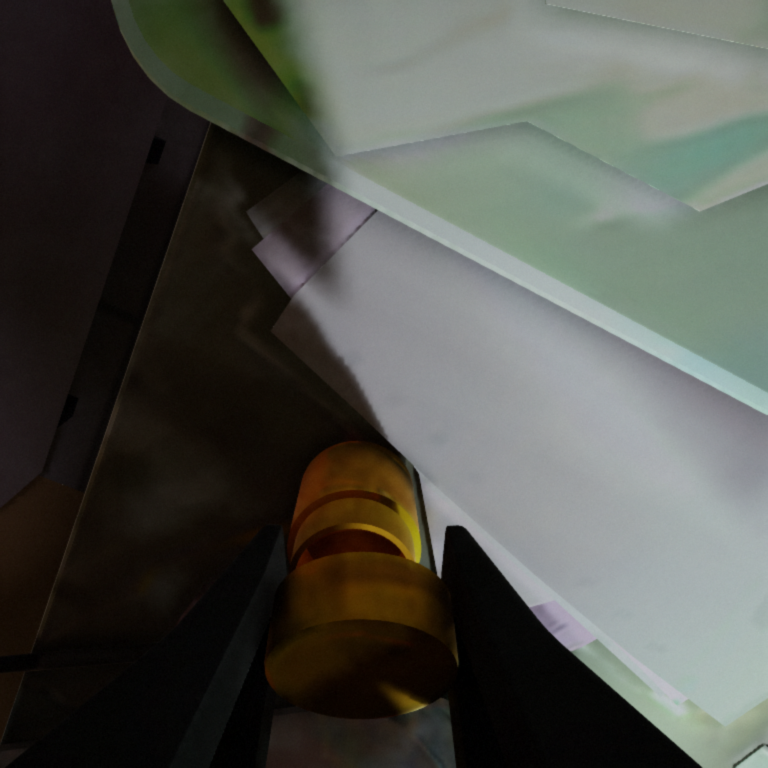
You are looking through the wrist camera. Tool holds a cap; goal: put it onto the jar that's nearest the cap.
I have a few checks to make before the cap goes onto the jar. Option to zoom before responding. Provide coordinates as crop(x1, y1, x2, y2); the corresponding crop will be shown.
crop(200, 390, 560, 750)
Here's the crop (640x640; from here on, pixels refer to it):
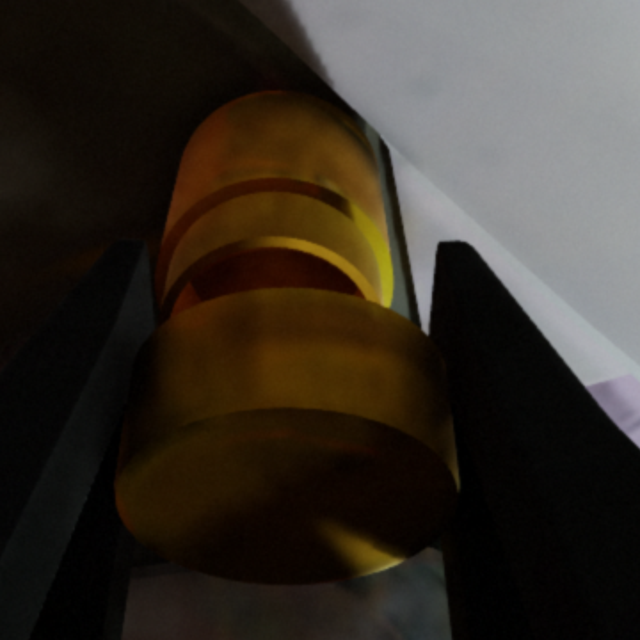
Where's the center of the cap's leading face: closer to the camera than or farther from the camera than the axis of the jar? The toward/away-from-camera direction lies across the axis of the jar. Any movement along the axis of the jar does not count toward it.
Closer
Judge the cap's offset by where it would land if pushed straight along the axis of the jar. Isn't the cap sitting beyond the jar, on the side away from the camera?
No
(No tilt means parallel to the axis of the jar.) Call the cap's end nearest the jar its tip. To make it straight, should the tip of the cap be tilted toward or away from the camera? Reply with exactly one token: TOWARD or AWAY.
AWAY
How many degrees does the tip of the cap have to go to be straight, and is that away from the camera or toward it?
20°, away from the camera
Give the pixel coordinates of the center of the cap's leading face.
[289, 387]
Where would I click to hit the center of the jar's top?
[271, 338]
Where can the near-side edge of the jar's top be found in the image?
[275, 235]
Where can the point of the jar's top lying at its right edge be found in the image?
[388, 341]
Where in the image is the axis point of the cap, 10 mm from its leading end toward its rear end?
[287, 495]
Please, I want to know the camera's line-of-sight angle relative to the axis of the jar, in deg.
35°
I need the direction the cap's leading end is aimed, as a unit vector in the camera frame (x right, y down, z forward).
[-0.01, -0.60, 0.80]
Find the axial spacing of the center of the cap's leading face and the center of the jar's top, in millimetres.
16.8 mm
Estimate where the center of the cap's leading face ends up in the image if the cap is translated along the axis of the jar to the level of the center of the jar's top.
[291, 283]
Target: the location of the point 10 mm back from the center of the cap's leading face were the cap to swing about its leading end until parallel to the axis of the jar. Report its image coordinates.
[287, 467]
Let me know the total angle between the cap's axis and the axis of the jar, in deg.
20°
